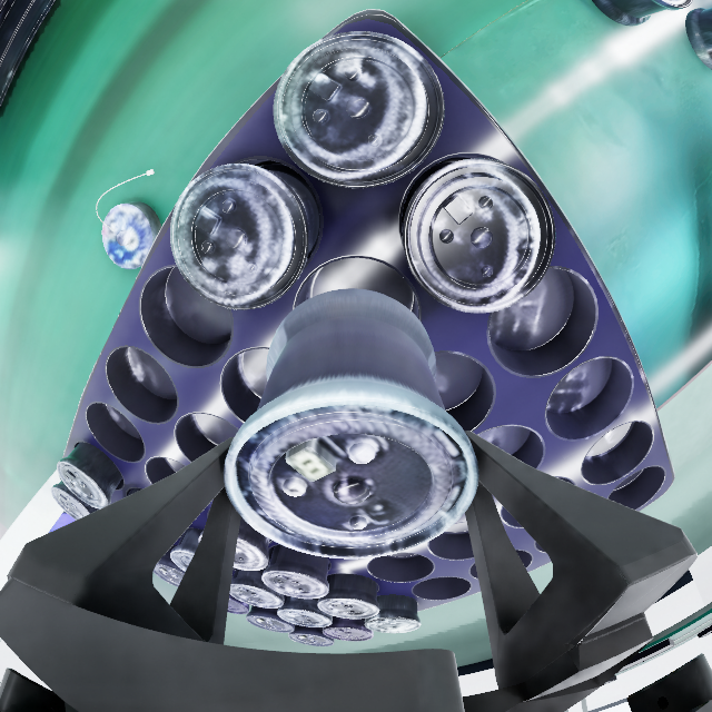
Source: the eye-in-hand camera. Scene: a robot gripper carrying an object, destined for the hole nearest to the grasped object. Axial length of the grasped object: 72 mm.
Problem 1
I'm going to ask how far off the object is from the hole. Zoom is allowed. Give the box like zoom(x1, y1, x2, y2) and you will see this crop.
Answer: zoom(130, 160, 570, 600)
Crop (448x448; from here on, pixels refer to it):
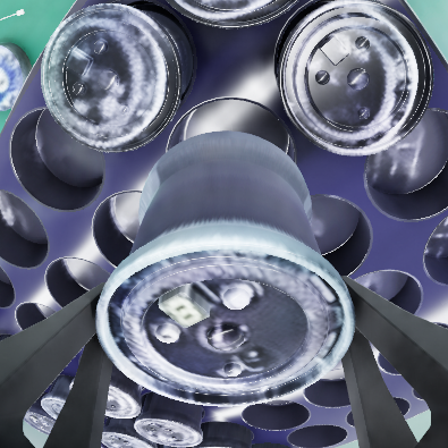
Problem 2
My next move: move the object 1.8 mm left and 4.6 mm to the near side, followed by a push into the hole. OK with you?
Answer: No. That move goes the wrong way. Swing the object's back end 5° left, pivoting on its leading end. Shift the object 1.8 mm left and 4.6 mm to the far side. Then guide it straight in.
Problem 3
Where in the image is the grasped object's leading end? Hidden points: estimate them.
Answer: (225, 208)
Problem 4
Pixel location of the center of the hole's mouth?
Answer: (230, 161)
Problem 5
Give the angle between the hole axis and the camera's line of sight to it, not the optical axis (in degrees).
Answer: 24°
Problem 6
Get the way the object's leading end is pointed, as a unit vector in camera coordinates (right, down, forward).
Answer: [-0.01, -0.50, 0.86]
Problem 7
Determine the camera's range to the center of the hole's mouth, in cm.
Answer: 21.2 cm
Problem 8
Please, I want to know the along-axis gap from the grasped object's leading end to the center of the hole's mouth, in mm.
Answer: 58.9 mm
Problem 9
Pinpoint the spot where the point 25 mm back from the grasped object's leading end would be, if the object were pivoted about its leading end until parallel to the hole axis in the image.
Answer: (219, 242)
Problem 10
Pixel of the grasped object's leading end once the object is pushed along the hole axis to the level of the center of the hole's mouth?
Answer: (235, 154)
